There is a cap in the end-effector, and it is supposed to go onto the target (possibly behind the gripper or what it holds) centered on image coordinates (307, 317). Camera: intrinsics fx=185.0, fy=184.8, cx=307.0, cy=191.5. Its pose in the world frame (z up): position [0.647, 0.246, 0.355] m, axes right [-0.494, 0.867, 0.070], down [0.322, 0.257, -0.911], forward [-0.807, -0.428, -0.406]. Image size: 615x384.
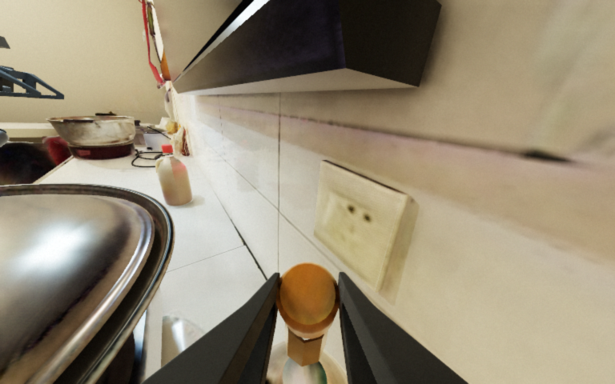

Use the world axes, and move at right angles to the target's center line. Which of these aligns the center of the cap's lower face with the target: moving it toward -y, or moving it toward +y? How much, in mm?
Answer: +y, 0.7 mm
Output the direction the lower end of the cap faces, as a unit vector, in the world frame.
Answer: [-0.35, -0.16, -0.92]
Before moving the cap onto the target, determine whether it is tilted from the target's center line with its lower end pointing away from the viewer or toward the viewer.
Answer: Away
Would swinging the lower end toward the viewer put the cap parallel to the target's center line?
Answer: Yes
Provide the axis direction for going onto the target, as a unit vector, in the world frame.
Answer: [0.00, 0.00, -1.00]
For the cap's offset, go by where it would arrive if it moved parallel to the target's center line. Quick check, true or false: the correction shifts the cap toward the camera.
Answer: True
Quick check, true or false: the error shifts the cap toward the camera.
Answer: False
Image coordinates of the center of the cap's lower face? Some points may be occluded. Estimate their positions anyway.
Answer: [308, 304]
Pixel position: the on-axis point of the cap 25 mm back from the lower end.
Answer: [310, 293]
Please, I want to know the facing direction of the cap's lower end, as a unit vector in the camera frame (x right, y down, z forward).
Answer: [-0.03, 0.69, 0.73]
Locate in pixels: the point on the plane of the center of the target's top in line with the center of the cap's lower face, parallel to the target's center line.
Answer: [307, 314]
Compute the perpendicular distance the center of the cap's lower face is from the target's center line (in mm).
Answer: 1.7 mm
